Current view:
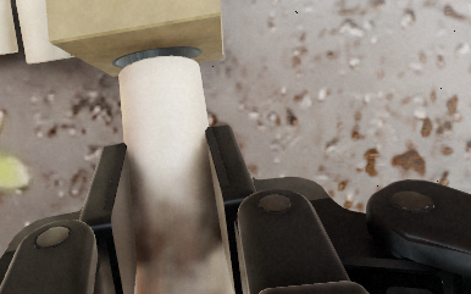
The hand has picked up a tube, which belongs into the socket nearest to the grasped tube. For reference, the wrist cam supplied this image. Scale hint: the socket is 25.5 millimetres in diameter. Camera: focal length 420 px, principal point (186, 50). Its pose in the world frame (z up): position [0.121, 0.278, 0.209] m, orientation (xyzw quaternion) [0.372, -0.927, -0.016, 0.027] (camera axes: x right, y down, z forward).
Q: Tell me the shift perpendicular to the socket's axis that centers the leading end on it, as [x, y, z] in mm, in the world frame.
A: [-2.5, 2.7, -13.1]
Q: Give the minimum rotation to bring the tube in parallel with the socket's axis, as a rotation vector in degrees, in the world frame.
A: [-6, -8, 0]
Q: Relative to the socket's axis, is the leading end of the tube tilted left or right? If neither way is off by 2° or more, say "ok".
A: ok
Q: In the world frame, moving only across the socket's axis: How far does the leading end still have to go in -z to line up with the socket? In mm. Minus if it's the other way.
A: 13.1
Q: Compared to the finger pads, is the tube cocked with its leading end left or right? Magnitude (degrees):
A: 0°
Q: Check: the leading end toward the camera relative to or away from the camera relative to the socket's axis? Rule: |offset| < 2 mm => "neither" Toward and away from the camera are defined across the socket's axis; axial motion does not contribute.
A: toward
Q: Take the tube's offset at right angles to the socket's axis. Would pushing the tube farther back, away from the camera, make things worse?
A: No
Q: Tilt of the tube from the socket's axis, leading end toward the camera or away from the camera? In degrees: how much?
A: 9° away
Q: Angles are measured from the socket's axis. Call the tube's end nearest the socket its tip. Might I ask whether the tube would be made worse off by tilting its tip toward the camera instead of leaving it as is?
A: No
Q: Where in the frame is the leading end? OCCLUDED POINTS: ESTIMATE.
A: (159, 70)
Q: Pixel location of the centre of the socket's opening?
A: (157, 58)
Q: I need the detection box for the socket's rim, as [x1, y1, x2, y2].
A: [116, 47, 198, 67]
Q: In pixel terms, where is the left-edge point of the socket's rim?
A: (116, 64)
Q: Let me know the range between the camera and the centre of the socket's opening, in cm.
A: 13.0 cm
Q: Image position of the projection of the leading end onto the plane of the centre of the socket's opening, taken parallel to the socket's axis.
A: (156, 48)
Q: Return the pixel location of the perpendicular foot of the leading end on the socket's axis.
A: (160, 78)
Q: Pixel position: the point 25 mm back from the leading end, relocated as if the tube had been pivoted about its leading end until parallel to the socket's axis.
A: (171, 163)
